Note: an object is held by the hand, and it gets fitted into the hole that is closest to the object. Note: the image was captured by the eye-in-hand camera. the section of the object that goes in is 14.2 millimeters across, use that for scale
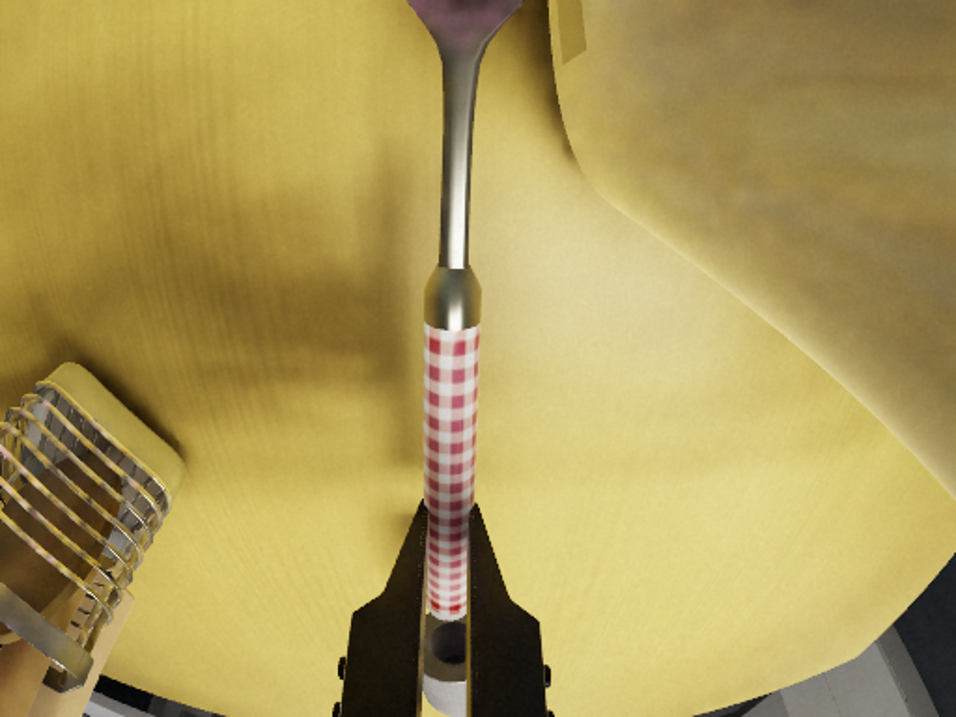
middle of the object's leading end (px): (448, 604)
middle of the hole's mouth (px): (454, 642)
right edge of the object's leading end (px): (470, 602)
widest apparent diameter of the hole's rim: 50 px
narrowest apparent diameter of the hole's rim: 42 px
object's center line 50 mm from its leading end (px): (449, 500)
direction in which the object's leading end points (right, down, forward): [-0.05, 0.87, 0.49]
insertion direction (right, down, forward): [0.03, 0.87, 0.49]
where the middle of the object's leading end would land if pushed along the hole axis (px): (453, 635)
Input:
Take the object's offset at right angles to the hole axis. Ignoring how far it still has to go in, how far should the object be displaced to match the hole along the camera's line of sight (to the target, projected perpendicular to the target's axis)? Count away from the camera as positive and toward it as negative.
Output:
-3.0 mm
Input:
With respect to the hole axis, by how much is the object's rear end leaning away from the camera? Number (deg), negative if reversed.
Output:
-1
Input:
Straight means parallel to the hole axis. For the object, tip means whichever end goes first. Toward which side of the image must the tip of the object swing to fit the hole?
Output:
Right
